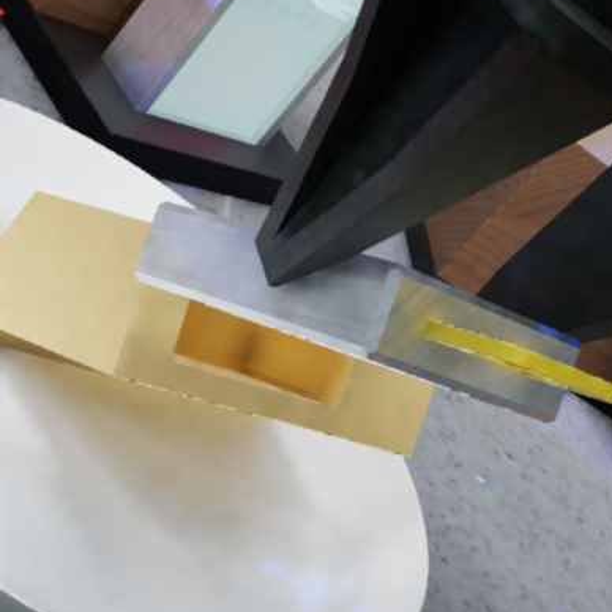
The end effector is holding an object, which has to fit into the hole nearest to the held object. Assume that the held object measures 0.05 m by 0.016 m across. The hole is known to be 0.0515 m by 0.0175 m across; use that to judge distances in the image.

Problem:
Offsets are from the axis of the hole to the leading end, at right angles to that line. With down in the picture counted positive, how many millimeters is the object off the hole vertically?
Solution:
-13.0 mm
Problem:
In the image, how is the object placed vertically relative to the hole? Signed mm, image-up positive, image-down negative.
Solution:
+13.0 mm
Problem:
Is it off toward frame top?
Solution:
Yes
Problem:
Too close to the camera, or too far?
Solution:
Too close.
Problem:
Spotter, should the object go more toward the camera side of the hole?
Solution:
No
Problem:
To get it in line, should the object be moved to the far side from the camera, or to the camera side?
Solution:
To the far side from the camera, 32.2 mm.
